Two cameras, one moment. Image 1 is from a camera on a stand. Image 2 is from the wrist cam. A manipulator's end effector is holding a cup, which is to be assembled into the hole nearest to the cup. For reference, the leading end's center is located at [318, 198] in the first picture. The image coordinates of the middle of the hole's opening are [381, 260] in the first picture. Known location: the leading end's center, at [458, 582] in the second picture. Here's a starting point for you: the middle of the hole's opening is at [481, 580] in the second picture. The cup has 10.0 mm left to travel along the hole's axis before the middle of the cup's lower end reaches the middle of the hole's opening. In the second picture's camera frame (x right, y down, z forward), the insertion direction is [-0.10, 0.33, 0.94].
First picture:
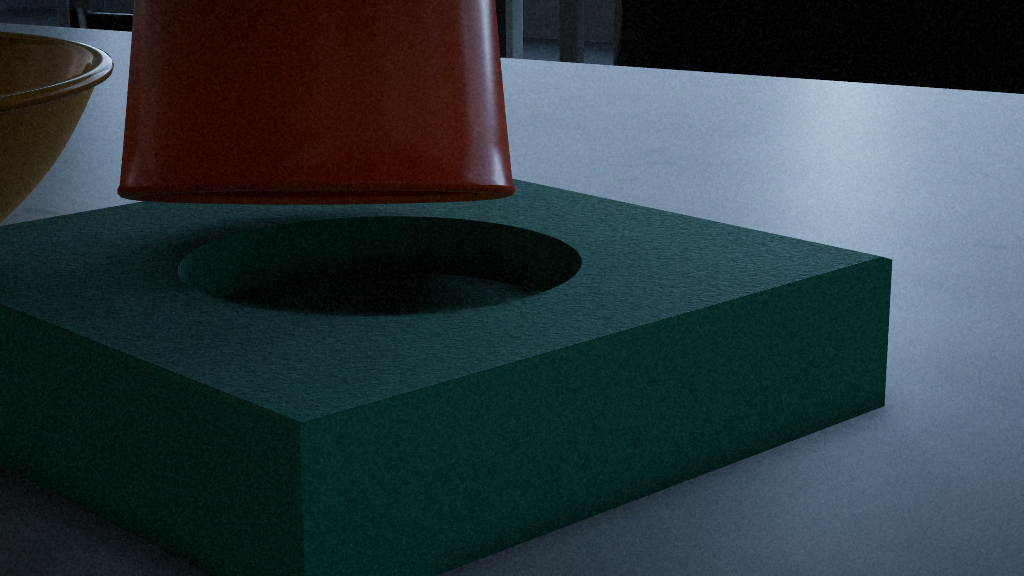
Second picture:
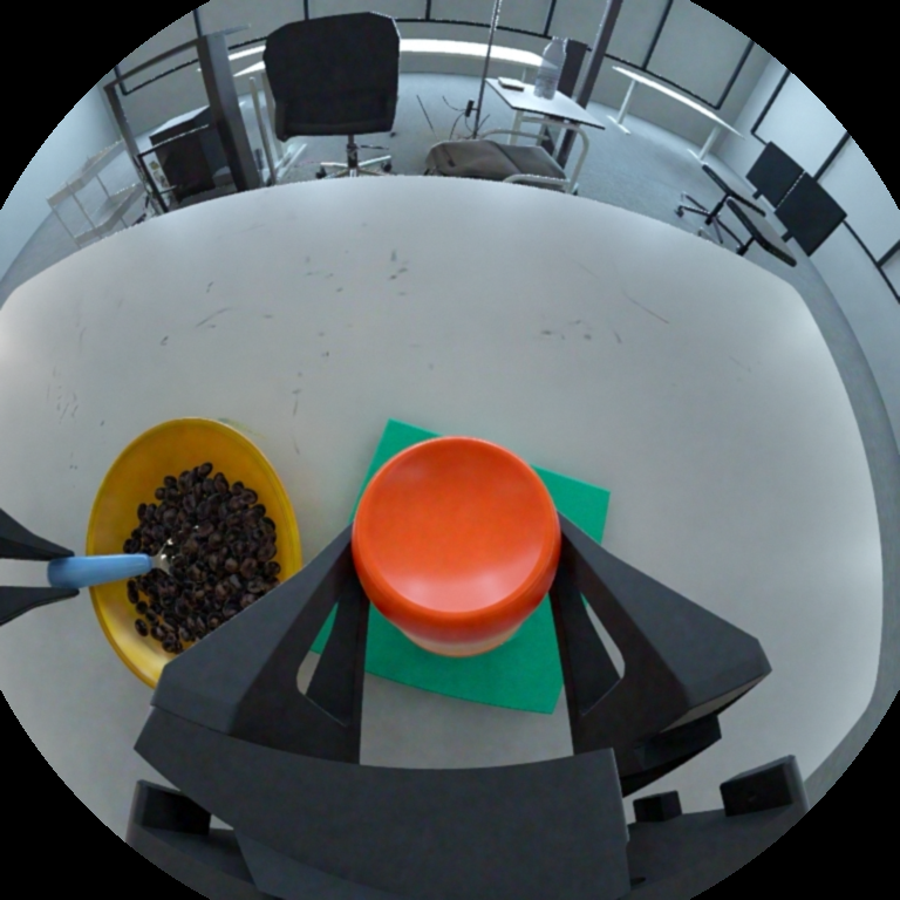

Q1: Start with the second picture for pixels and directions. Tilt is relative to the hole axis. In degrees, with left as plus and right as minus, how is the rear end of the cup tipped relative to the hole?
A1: +7.3°

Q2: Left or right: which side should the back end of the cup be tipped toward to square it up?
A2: Right

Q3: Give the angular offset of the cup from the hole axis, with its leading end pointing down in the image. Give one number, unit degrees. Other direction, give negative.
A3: 12.3

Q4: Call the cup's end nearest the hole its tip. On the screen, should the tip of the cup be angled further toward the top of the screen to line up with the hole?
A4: Yes

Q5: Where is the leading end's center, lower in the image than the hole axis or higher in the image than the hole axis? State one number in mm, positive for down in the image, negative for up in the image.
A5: 0
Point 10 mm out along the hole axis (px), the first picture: [380, 205]
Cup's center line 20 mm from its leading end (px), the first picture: [317, 85]
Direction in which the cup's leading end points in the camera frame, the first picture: [0.01, 1.00, 0.01]
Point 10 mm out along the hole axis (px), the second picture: [485, 581]
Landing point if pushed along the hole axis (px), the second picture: [456, 581]
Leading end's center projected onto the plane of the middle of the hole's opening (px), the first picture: [320, 252]

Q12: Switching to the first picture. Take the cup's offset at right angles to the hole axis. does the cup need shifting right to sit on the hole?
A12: yes

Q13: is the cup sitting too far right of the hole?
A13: no
